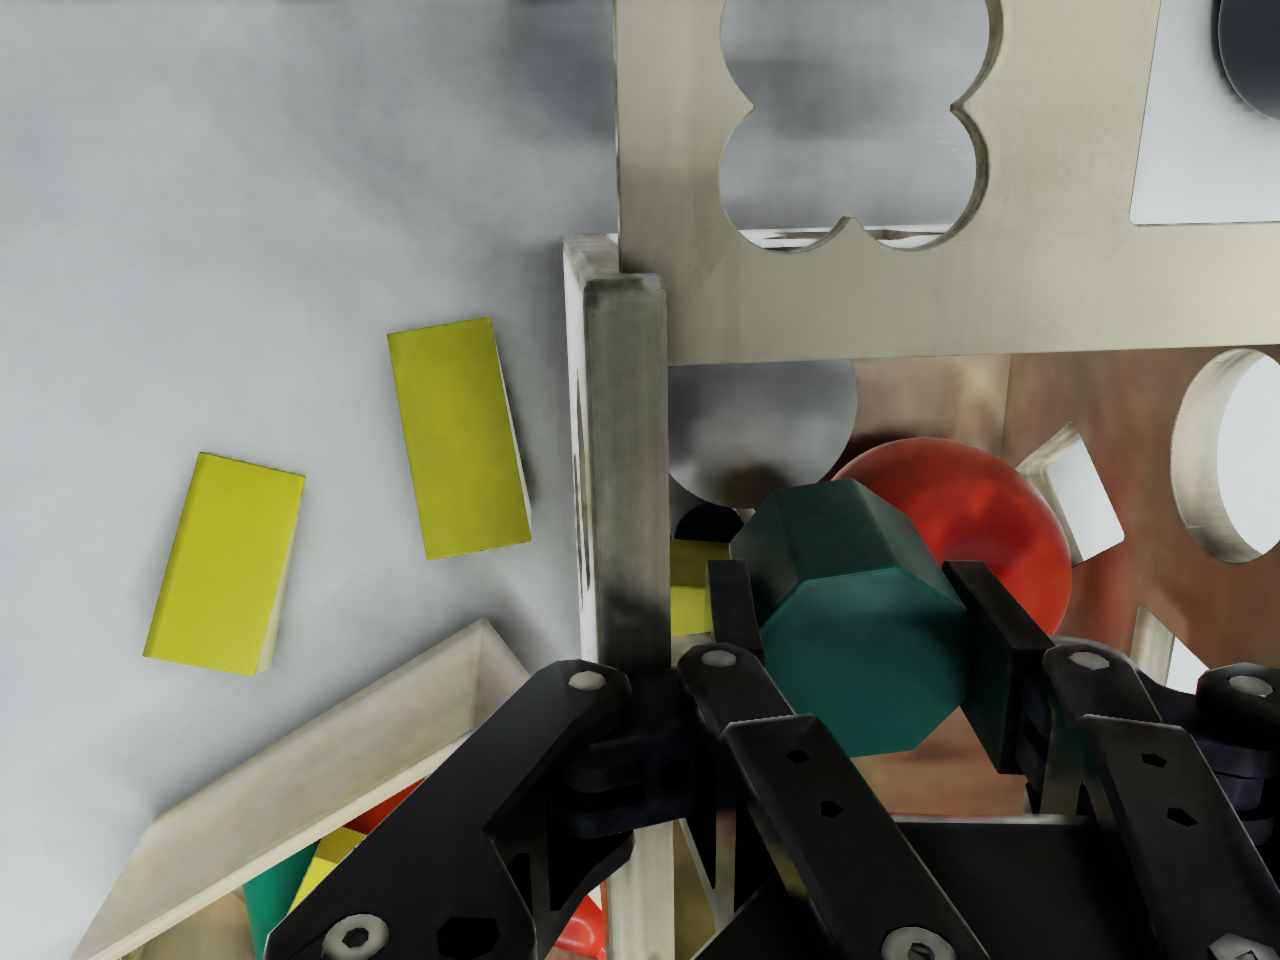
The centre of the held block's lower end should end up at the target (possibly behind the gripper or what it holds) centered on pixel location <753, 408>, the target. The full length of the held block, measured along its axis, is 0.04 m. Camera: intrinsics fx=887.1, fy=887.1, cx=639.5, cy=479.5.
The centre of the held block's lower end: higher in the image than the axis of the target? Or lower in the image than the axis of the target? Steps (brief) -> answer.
Leading end at [821, 562], target at [753, 408]
Gap along the axis ≈ 31.5 mm
Pushed straight on, it lands at [784, 512]
Its miss has a component of 105.4 px toward the bottom of the picture
Scale that way ≈ 3.97 px/mm
Offset = 105.4 / 3.97 = 26.5 mm
Answer: Lower
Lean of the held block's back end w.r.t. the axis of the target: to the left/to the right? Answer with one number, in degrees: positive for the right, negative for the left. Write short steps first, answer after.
Leading end at [821, 562]
30 mm back along its center line: [847, 637]
If it were straight, that would be at [871, 628]
The difference has a component of 21.8 px to the left
At about 5.35 px/mm, that's 21.8 / 5.35 = 4.1 mm
Its back end leans asin(4.1 / 30) = 8° that way, so its leading end points to the right
Answer: -8
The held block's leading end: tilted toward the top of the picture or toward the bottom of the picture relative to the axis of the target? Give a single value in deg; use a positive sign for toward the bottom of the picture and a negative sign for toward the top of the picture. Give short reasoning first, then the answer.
Leading end at [821, 562]
30 mm back along its center line: [847, 637]
If it were straight, that would be at [871, 628]
The difference has a component of 8.7 px toward the bottom of the picture
At about 4.97 px/mm, that's 8.7 / 4.97 = 1.8 mm
Its back end leans asin(1.8 / 30) = 3° that way, so its leading end points toward the top of the picture
Answer: -3
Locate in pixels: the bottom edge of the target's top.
[749, 509]
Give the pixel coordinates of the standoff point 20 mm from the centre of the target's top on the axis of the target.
[774, 429]
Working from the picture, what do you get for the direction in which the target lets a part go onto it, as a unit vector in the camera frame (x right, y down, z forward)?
[-0.10, -0.31, 0.95]
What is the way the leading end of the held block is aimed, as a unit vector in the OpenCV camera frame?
[0.03, -0.36, 0.93]
